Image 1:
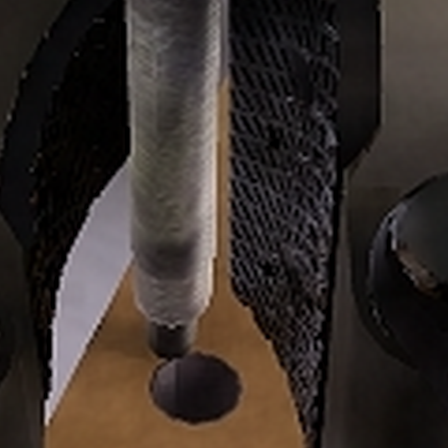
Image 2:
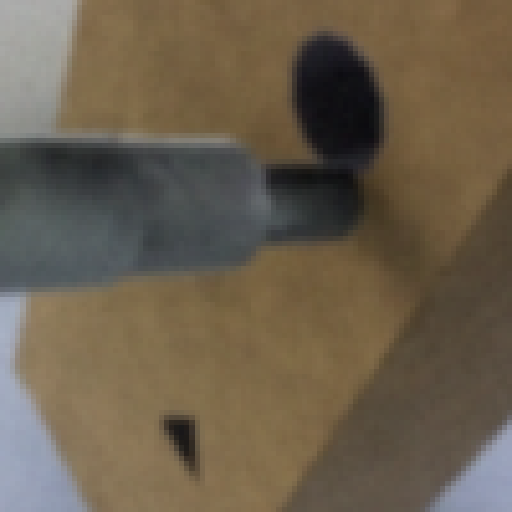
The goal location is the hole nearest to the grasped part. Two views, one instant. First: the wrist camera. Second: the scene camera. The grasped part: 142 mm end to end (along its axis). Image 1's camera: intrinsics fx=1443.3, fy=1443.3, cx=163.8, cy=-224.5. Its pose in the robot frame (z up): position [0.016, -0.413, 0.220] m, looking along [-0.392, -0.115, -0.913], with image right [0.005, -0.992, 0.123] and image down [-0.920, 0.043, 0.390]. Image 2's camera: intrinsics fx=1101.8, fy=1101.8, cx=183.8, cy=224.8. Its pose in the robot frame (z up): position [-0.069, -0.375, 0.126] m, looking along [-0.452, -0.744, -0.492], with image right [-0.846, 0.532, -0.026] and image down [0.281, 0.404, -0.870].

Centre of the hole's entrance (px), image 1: (195, 387)
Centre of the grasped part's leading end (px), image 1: (170, 337)
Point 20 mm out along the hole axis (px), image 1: (198, 253)
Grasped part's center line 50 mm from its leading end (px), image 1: (177, 76)
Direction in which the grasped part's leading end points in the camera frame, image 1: [-0.01, 0.77, 0.64]
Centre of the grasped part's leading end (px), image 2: (334, 201)
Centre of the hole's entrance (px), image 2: (335, 105)
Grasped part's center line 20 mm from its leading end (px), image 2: (110, 208)
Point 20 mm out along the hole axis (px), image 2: (97, 175)
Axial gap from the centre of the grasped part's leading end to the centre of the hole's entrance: 1 mm
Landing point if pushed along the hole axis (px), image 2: (350, 196)
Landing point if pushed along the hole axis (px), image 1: (170, 346)

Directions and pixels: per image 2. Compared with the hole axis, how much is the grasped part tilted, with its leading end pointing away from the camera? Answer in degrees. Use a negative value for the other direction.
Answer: 11

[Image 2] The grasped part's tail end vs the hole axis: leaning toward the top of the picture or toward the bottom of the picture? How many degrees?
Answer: Up, 13°

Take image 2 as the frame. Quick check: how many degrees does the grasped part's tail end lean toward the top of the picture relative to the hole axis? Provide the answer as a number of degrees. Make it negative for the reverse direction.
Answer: 13

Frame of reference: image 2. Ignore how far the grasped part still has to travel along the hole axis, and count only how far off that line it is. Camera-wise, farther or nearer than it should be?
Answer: Farther

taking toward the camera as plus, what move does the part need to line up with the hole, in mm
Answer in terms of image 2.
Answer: +2 mm

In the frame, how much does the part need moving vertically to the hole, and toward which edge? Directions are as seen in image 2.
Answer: 7 mm, toward the top edge
